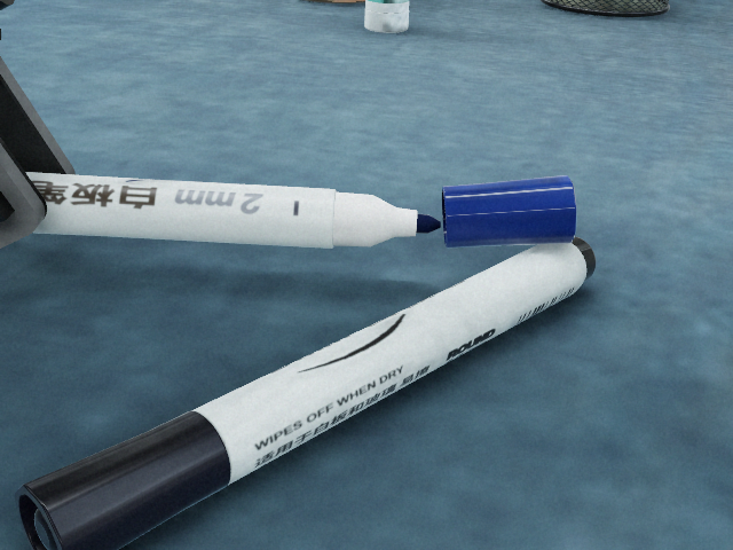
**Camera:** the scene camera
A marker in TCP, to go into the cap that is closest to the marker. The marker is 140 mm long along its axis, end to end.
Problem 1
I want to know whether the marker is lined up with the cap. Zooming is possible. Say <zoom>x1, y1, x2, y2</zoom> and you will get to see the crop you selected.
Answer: <zoom>320, 170, 460, 310</zoom>
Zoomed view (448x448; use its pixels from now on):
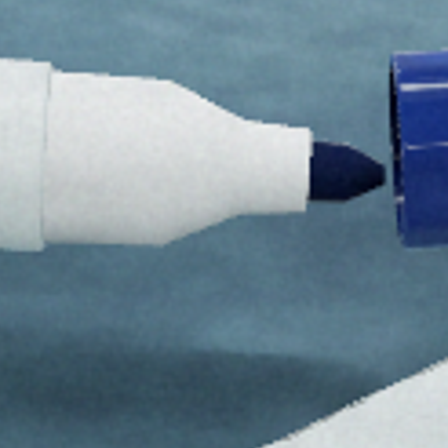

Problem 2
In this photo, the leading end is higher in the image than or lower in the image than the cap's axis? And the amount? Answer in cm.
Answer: Lower, 0.17 cm

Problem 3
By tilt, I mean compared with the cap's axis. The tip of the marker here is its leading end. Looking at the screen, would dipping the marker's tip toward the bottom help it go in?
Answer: No

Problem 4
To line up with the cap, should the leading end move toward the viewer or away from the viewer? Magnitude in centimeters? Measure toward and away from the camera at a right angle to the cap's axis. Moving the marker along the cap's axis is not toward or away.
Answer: Hard to tell from this view: probably between 1.30 cm toward and 0.80 cm away. A closer look or another angle would help.
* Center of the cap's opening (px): [396, 151]
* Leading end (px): [384, 175]
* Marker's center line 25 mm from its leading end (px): [61, 157]
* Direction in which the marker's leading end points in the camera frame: [1.00, 0.05, 0.00]
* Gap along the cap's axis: 0.10 cm
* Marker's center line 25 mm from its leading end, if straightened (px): [62, 195]
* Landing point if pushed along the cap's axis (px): [396, 174]
